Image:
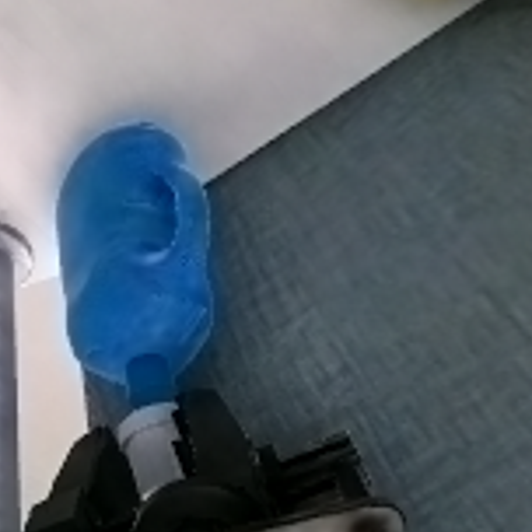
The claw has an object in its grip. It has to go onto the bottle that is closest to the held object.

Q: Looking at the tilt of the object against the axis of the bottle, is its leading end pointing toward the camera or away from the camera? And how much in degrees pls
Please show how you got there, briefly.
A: Leading end at (158, 424)
10 mm back along its center line: (165, 452)
If it were straight, that would be at (163, 452)
The difference has a component of 0.9 px away from the camera
At about 1.62 px/mm, that's 0.9 / 1.62 = 0.6 mm
Its rear end leans asin(0.6 / 10) = 3° that way, so its leading end points toward the camera
So: 3° toward

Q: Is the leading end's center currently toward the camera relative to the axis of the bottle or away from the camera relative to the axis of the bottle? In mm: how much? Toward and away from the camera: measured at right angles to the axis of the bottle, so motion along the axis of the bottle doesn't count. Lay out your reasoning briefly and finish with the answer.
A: Leading end at (158, 424), bottle at (153, 398)
Gap along the axis ≈ 8.0 mm
Pushed straight on, it lands at (154, 403)
Its miss has a component of 4.6 px away from the camera
Scale that way ≈ 1.76 px/mm
Offset = 4.6 / 1.76 = 2.6 mm
So: 2.6 mm away

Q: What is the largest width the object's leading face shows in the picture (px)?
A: 82

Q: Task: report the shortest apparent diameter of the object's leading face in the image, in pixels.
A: 39

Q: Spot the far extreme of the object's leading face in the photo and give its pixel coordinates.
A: (161, 442)

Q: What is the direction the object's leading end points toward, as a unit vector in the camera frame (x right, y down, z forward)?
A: [-0.22, -0.80, 0.56]

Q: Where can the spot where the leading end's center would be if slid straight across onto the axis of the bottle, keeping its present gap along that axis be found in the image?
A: (157, 419)
